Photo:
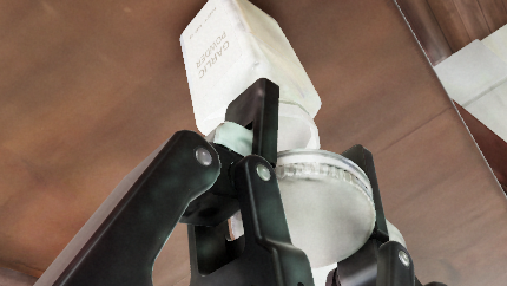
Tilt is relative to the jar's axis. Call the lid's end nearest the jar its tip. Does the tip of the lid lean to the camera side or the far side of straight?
It leans to the far side, by 5.5°.

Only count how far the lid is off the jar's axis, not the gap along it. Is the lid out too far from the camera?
No

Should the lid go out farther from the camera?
Yes

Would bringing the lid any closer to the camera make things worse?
Yes

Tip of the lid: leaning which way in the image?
Right

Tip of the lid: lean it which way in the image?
Left
